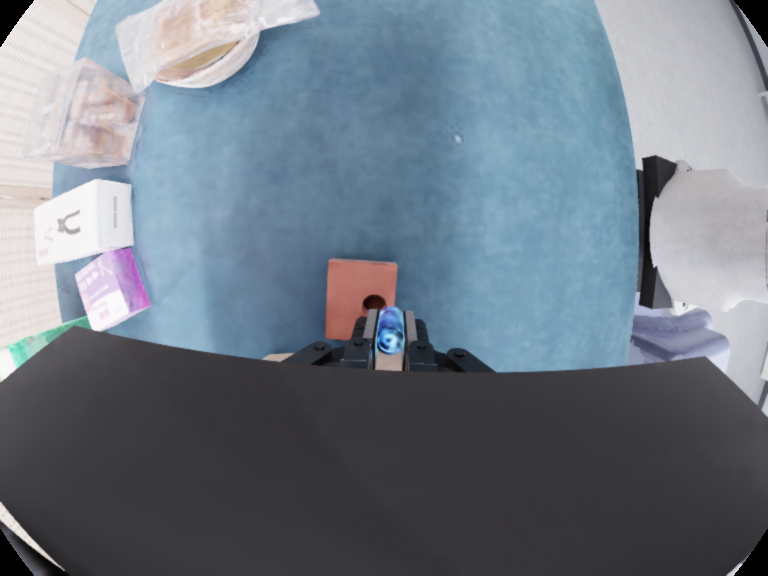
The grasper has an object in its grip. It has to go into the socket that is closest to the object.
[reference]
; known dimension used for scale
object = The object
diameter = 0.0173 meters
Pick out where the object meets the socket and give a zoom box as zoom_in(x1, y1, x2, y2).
zoom_in(340, 270, 440, 370)
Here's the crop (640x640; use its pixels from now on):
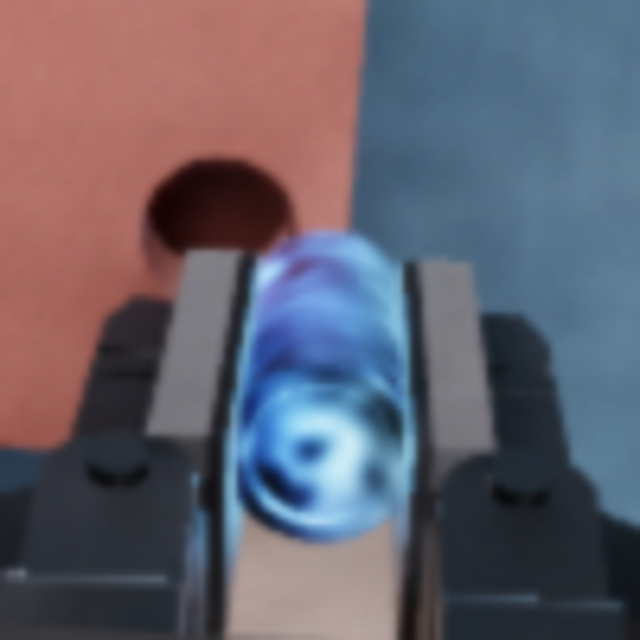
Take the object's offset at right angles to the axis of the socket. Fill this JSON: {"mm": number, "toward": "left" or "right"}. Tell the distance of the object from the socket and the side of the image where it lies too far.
{"mm": 11.0, "toward": "right"}
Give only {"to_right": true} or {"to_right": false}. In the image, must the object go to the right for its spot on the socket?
{"to_right": false}
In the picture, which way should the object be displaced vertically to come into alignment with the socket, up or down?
Up
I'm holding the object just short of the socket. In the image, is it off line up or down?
down
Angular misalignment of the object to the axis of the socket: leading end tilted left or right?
Right
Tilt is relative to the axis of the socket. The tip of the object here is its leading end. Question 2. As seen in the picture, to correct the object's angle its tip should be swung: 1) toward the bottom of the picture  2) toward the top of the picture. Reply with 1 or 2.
1
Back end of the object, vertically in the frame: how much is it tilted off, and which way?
5°, down
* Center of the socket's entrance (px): (219, 234)
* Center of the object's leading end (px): (326, 308)
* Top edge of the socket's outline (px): (218, 156)
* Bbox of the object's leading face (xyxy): [243, 229, 409, 384]
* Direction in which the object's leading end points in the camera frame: [0.04, -0.25, 0.97]
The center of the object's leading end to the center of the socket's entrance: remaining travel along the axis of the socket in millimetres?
Can't tell exactly from nearly end-on: roughly 13 to 38 mm. A look from the side would help.
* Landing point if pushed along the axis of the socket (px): (313, 253)
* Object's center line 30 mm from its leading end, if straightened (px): (347, 391)
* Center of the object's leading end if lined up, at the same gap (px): (221, 287)
